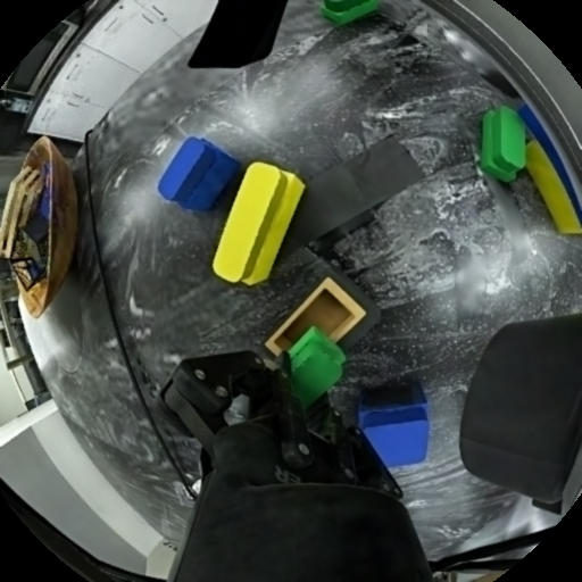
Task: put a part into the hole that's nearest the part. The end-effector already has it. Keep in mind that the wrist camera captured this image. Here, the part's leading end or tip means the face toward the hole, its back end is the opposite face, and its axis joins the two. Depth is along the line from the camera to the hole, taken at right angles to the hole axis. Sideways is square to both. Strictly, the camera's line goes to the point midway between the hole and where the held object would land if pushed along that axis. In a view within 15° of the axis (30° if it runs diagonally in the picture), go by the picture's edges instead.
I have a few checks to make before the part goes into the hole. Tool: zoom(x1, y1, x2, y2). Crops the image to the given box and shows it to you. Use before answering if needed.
zoom(230, 210, 470, 450)
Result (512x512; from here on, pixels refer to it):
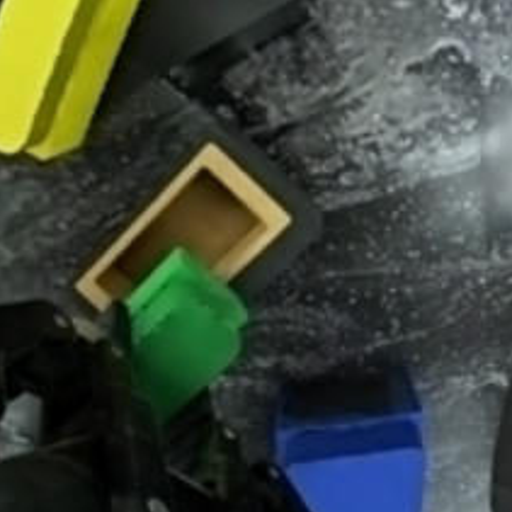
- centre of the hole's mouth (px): (177, 256)
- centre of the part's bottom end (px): (152, 331)
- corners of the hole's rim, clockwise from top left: (203, 164), (269, 227), (152, 336), (92, 280)
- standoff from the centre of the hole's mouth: 9 mm
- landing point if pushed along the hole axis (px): (157, 321)
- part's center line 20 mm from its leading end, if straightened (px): (138, 358)

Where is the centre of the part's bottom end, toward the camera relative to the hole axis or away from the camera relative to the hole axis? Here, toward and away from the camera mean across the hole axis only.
away

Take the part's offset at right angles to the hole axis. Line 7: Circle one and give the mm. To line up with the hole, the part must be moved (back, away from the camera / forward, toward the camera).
Forward, toward the camera, 28 mm

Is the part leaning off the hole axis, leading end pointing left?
yes

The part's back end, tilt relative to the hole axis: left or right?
right

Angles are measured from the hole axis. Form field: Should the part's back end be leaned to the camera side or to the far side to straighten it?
The back end should be leaned 8° to the far side.
